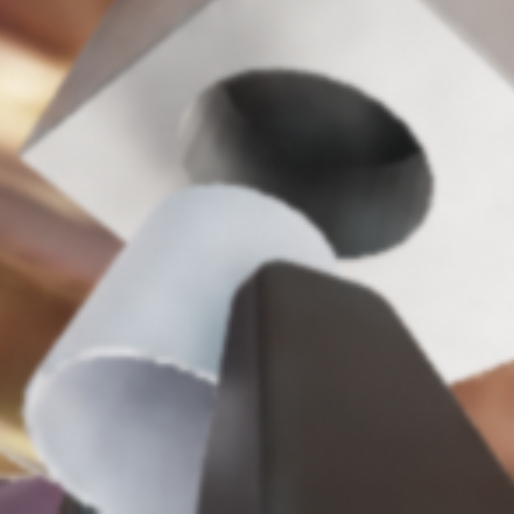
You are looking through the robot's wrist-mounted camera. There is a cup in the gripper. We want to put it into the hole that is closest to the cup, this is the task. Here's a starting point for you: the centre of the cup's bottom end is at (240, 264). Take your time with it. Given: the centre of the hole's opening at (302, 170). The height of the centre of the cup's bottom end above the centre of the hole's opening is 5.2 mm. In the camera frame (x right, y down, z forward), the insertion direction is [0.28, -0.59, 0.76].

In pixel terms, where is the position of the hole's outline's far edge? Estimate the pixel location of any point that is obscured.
(273, 248)
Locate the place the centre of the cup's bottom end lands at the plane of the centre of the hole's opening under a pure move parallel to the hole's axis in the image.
(256, 220)
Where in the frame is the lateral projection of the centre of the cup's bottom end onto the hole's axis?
(287, 215)
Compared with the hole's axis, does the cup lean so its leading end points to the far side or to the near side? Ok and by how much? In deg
5° to the far side
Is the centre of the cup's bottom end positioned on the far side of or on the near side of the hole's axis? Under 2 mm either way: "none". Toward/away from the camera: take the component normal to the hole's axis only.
far side
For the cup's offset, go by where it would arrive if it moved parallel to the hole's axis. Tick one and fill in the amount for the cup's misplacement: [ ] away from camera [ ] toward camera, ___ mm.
Away from camera, 8.1 mm
